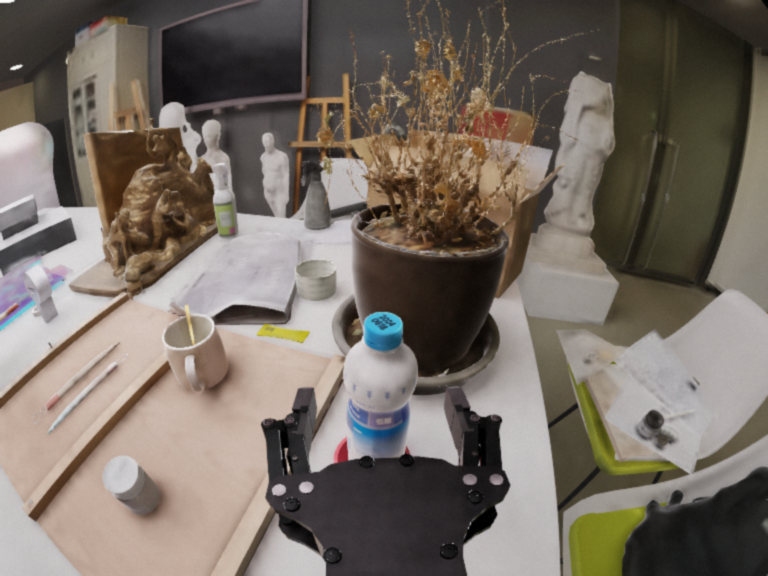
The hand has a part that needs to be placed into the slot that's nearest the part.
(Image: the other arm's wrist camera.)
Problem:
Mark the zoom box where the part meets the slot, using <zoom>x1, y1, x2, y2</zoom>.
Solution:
<zoom>0, 270, 100, 370</zoom>
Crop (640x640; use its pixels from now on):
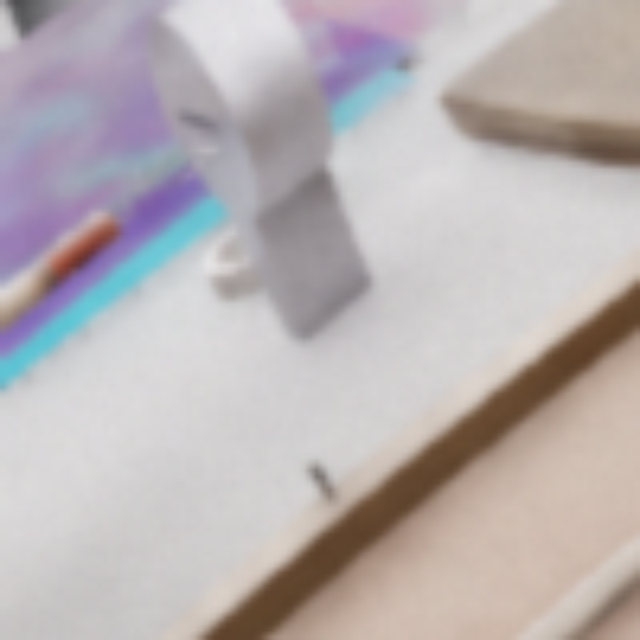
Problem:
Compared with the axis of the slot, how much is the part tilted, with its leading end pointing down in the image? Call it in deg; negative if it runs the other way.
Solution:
-1
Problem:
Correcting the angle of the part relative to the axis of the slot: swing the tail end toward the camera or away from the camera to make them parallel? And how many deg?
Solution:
0 deg
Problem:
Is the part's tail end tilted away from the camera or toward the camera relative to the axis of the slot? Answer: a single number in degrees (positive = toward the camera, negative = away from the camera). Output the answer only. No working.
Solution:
0
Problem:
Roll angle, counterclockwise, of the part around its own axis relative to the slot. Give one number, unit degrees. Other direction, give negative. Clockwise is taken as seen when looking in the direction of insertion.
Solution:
6
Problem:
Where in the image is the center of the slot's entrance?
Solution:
[199, 122]
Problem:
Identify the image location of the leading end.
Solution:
[203, 149]
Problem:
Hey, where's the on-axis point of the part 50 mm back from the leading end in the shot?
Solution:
[108, 226]
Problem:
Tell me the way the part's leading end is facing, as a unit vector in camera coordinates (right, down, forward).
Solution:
[0.14, -0.51, 0.85]
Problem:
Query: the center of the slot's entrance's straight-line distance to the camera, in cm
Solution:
90.5 cm
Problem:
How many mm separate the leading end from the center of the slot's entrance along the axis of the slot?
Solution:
Hard to tell at this size: roughly 0 to 25 mm. A closer look would settle it.
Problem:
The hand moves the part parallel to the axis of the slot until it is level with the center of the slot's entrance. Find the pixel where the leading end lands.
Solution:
[208, 146]
